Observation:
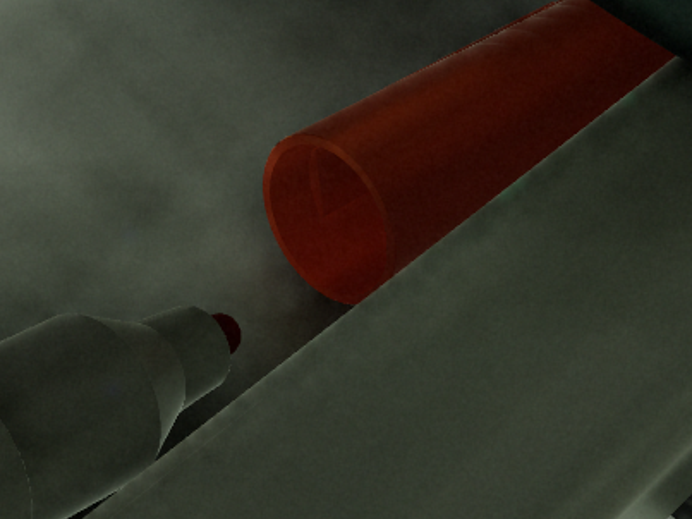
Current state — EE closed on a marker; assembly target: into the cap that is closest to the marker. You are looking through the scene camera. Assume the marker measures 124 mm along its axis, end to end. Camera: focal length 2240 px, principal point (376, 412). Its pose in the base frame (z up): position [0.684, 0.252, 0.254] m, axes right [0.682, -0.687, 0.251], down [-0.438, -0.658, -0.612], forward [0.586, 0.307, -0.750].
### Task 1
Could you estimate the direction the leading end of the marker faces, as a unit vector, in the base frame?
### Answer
[0.99, 0.03, -0.15]

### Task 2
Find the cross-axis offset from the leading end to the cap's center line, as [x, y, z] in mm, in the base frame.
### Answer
[0.0, 5.1, -1.2]

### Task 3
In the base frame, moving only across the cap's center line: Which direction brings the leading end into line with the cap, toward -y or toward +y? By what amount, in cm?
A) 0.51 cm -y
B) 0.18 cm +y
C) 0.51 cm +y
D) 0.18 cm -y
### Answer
C

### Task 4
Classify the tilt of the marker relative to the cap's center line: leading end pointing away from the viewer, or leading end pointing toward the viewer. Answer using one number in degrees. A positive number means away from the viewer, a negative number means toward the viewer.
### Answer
8

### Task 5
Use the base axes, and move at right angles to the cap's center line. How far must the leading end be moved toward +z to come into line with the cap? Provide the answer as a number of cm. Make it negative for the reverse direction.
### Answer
-0.12

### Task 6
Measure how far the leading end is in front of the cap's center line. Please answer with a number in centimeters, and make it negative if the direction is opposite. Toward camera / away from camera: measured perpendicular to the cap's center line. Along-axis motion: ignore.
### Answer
0.34

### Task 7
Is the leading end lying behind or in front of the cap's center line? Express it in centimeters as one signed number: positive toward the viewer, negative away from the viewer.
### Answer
0.34

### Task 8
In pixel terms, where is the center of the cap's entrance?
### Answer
(327, 220)

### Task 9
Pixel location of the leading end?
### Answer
(232, 328)

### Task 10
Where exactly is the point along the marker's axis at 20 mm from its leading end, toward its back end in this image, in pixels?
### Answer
(55, 418)

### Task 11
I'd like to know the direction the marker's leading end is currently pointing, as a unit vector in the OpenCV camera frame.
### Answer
[0.61, -0.36, 0.70]

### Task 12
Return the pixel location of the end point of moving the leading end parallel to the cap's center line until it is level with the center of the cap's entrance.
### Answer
(371, 249)
